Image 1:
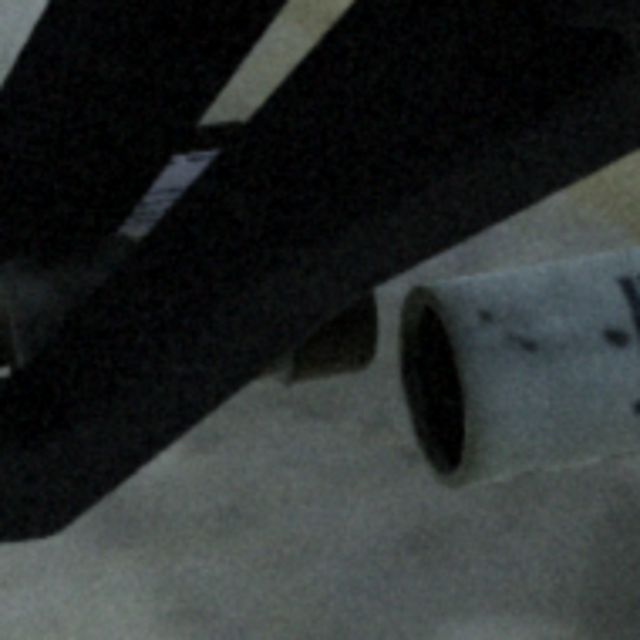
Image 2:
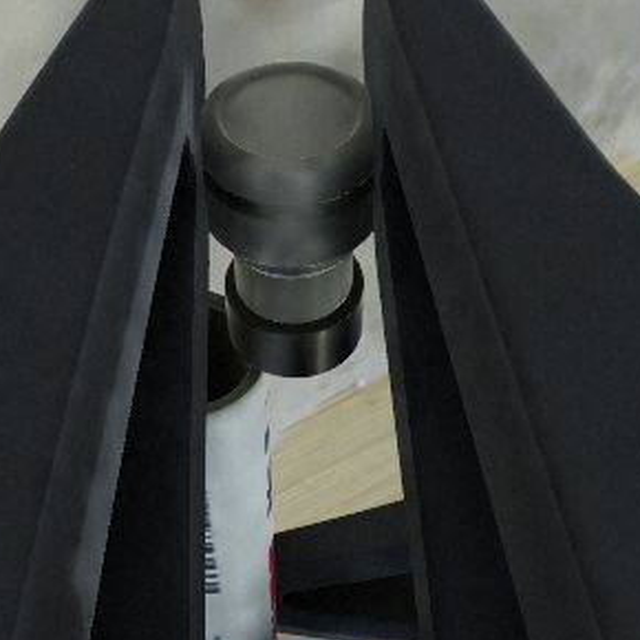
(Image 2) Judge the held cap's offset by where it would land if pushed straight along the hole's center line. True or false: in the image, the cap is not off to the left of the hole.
True
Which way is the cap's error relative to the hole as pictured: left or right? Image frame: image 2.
Right
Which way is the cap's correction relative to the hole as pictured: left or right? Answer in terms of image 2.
Left
